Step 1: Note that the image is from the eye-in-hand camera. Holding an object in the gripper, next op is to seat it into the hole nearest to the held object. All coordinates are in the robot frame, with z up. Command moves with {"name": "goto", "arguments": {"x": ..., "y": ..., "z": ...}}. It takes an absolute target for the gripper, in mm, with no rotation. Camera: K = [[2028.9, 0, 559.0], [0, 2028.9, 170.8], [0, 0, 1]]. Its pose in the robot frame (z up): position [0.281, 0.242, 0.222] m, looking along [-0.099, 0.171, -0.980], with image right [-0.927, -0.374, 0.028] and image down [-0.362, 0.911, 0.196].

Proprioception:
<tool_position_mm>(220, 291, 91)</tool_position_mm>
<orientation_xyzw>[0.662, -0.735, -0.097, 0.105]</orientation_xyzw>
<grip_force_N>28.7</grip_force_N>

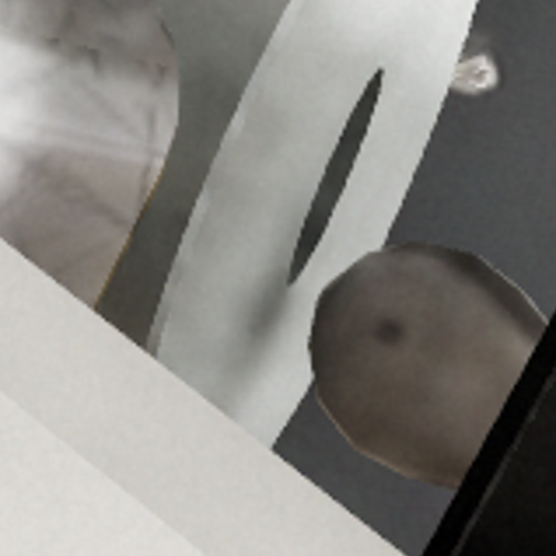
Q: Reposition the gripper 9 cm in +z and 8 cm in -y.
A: {"name": "goto", "arguments": {"x": 220, "y": 211, "z": 181}}
